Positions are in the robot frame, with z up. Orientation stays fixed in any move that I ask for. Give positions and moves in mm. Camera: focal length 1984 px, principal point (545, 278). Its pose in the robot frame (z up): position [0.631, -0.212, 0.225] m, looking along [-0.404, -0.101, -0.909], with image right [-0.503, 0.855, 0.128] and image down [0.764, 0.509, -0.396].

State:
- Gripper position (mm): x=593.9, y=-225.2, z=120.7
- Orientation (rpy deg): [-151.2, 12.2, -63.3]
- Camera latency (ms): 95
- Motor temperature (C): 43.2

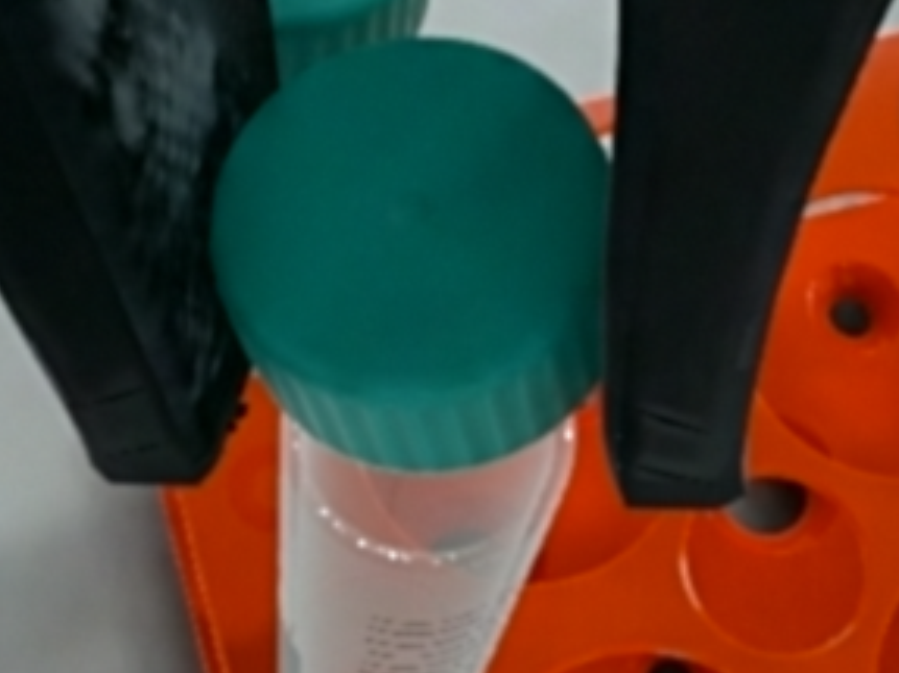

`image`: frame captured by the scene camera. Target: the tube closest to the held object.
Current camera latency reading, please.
95 ms
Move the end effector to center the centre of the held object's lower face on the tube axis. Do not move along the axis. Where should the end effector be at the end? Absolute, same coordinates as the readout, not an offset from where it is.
x=599.2, y=-221.9, z=120.7
